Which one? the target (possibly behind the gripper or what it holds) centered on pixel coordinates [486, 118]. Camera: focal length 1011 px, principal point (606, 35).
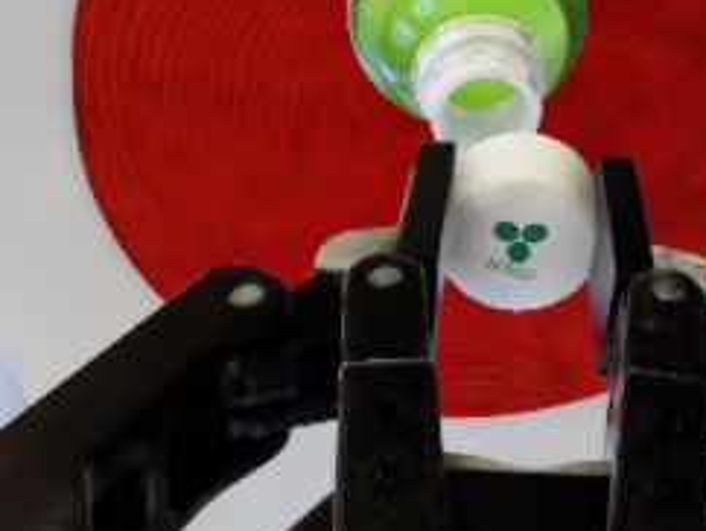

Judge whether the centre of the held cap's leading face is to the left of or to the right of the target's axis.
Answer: Right
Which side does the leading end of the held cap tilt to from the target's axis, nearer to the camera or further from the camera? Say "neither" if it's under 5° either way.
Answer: neither
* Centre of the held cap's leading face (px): (520, 195)
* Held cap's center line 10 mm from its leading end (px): (519, 224)
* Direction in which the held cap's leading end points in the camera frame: [-0.07, -0.42, 0.91]
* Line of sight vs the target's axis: 30°
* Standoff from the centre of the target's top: 34 mm
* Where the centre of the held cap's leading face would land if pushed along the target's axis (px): (504, 110)
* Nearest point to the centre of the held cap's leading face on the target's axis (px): (499, 203)
